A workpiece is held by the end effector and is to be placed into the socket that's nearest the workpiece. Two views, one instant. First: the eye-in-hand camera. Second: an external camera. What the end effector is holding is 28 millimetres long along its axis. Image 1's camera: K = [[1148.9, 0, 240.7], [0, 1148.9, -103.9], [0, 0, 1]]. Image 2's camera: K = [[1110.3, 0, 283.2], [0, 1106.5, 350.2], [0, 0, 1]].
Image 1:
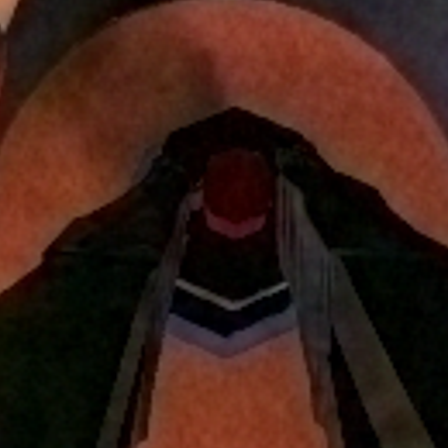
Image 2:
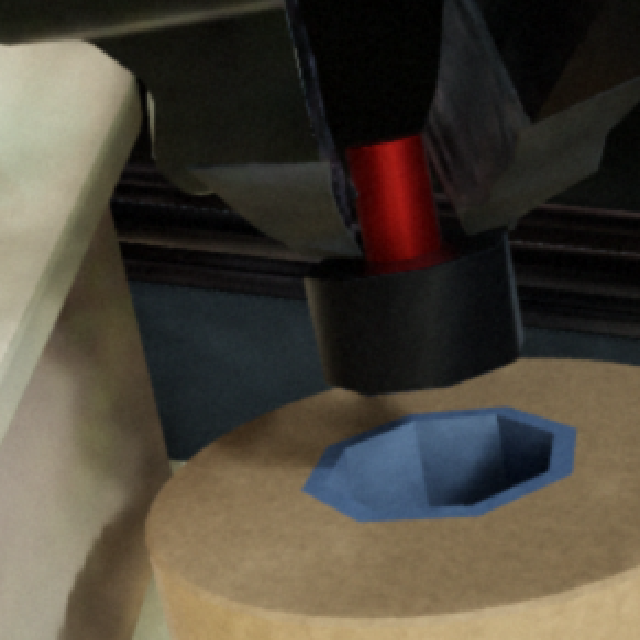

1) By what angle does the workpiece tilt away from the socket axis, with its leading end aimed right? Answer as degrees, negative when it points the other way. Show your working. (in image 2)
Leading end at (425, 362)
20 mm back along its center line: (396, 207)
If it were straight, that would be at (399, 208)
The difference has a component of 3.0 px left
At about 8.28 px/mm, that's 3.0 / 8.28 = 0.4 mm
Its rear end leans asin(0.4 / 20) = 1° that way, so its leading end points right
Answer: 1
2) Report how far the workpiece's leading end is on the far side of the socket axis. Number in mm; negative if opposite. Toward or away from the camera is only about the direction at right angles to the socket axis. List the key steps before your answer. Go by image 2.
Leading end at (425, 362), socket at (439, 459)
Gap along the axis ≈ 12.7 mm
Pushed straight in, it lands at (440, 453)
Its miss has a component of 5.0 px to the far side
Scale that way ≈ 3.02 px/mm
Offset = 5.0 / 3.02 = 1.7 mm
Answer: 1.7
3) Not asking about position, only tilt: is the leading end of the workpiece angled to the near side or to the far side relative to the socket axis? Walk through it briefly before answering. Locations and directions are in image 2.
If it were straight, the workpiece would be seen about 72° from end-on
It's seen about 74° from end-on
Its rear end leans 74 - 72 = 2° to the far side, so its leading end points to the near side
Answer: near side
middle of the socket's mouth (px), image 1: (226, 233)
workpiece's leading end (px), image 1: (232, 215)
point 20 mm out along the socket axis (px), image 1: (230, 222)
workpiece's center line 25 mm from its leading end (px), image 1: (238, 189)
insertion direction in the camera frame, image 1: [-0.04, 0.35, 0.94]
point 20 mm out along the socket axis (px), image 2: (414, 310)
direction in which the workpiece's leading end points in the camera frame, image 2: [0.21, 0.95, 0.23]
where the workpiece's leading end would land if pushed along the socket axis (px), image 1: (229, 222)
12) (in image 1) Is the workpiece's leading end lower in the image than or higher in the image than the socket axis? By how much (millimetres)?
higher, 1.6 mm
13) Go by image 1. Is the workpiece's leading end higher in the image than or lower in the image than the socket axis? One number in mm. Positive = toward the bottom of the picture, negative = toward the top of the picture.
-1.6
